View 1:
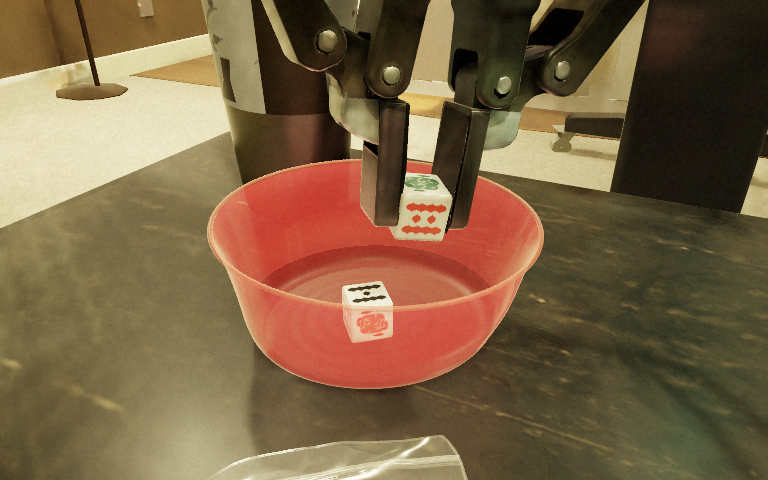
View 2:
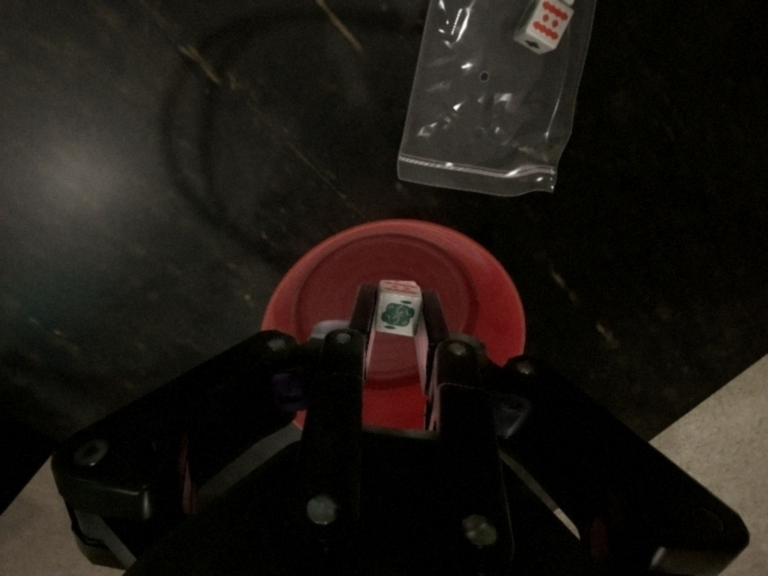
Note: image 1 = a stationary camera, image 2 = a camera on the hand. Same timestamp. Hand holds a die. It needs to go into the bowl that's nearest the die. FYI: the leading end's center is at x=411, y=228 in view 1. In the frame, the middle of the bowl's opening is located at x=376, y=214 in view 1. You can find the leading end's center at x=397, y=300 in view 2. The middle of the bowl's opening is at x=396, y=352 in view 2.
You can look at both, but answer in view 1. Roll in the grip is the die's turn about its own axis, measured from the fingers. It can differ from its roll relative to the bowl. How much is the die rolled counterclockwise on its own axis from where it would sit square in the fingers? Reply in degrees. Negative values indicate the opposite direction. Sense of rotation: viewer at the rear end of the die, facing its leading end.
-1

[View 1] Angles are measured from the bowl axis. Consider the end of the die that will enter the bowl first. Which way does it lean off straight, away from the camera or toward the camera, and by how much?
Away from the camera, 2°

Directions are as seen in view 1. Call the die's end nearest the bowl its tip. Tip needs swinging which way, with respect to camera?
Toward the camera.

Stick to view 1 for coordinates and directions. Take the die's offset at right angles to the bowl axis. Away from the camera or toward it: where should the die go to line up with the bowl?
Away from it

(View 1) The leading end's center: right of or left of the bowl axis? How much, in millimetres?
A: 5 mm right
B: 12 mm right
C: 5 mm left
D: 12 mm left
B

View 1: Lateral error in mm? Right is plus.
12 mm

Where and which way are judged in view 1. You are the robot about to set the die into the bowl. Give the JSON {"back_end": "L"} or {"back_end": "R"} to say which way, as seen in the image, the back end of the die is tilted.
{"back_end": "R"}

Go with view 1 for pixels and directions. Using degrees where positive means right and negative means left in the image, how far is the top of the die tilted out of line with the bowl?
9°

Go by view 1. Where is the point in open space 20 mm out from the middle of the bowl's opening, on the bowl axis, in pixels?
x=377, y=163

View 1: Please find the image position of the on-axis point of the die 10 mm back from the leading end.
x=418, y=200

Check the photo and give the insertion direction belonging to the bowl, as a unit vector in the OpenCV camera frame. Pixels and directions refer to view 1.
[-0.02, 0.88, 0.47]

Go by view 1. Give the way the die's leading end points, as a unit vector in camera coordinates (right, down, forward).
[-0.18, 0.85, 0.50]

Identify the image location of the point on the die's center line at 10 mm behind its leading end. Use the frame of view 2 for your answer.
x=397, y=308

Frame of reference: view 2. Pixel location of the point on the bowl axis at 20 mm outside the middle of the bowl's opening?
x=403, y=377

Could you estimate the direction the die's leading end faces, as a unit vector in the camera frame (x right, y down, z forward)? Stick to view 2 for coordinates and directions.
[0.02, -0.28, 0.96]

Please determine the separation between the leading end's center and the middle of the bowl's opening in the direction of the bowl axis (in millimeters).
8

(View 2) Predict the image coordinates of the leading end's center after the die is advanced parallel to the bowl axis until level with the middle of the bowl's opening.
x=394, y=293

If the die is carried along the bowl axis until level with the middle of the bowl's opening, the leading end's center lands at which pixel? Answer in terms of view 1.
x=410, y=250
